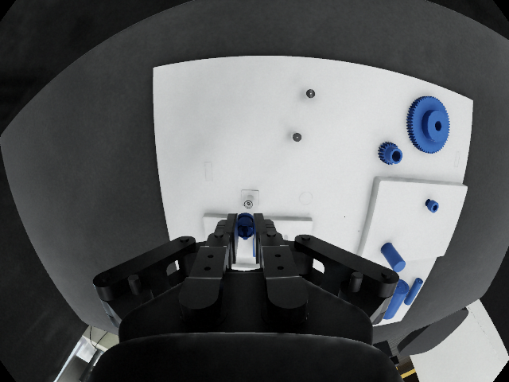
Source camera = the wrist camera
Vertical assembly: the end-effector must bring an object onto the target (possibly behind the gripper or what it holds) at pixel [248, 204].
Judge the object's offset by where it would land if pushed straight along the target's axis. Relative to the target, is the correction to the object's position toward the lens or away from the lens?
Away from the lens

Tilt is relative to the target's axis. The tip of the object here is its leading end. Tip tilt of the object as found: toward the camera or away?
As found, the tip is tilted 6° toward the camera.

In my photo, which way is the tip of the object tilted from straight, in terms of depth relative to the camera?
Toward the camera

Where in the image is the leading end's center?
(245,219)

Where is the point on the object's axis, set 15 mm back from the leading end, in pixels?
(245,231)

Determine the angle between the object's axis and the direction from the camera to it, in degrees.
36

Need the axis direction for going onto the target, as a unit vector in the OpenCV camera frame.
[0.08, -0.34, 0.94]

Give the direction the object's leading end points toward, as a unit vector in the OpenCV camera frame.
[-0.03, -0.47, 0.88]

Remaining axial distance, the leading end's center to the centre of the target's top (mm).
36.0 mm

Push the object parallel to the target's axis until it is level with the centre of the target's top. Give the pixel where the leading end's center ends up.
(249,202)

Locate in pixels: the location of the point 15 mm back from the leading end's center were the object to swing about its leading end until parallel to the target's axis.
(242,229)
